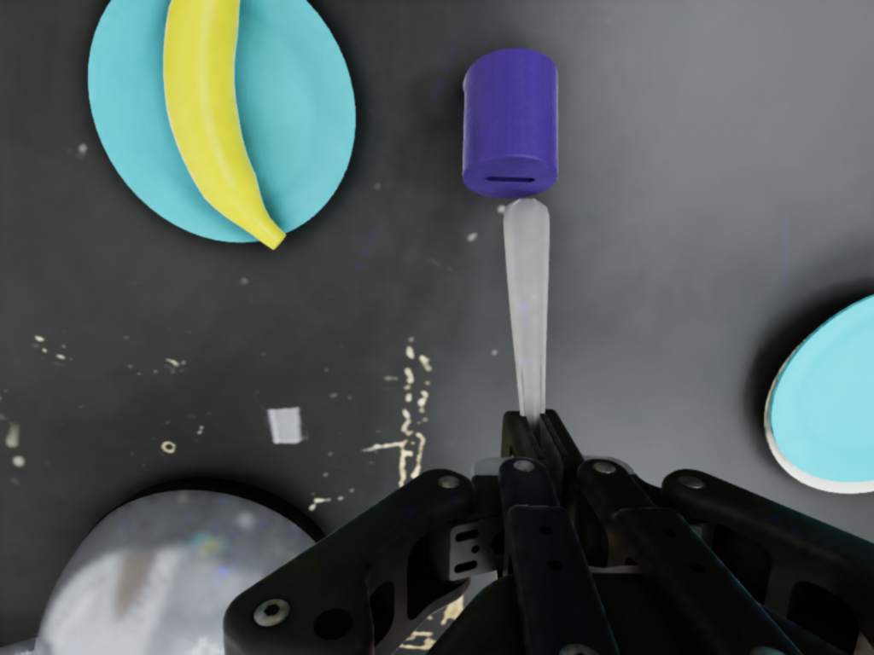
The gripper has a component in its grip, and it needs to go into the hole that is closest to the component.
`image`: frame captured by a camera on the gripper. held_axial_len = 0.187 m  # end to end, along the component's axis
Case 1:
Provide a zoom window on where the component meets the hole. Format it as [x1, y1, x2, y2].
[390, 120, 630, 360]
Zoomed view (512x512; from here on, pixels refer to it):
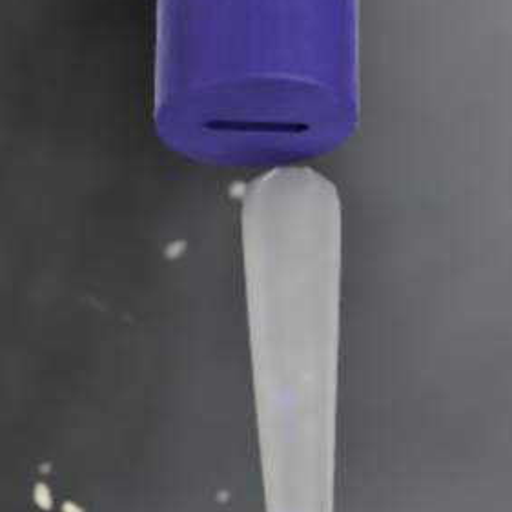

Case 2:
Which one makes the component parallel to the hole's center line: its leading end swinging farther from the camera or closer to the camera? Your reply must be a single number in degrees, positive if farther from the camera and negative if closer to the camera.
-1

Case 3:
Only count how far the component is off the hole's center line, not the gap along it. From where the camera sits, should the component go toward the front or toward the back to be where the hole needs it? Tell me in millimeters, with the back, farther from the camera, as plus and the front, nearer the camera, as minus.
-9.7 mm

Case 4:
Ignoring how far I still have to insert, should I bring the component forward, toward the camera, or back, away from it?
I should bring it forward.

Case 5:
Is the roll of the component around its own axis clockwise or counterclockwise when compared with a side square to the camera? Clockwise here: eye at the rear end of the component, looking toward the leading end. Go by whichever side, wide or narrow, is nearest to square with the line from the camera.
Clockwise

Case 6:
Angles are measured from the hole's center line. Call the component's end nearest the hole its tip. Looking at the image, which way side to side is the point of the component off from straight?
Left

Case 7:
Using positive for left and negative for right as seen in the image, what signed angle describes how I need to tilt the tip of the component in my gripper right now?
-2°
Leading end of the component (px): (290, 168)
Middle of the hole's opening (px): (255, 126)
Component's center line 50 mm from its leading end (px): (297, 471)
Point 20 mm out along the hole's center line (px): (253, 249)
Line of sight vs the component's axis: 65°
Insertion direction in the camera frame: [0.03, -0.99, 0.16]
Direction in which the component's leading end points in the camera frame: [0.01, -0.98, 0.19]
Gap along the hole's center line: 2.9 mm
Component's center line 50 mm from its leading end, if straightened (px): (288, 472)
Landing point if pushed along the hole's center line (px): (290, 151)
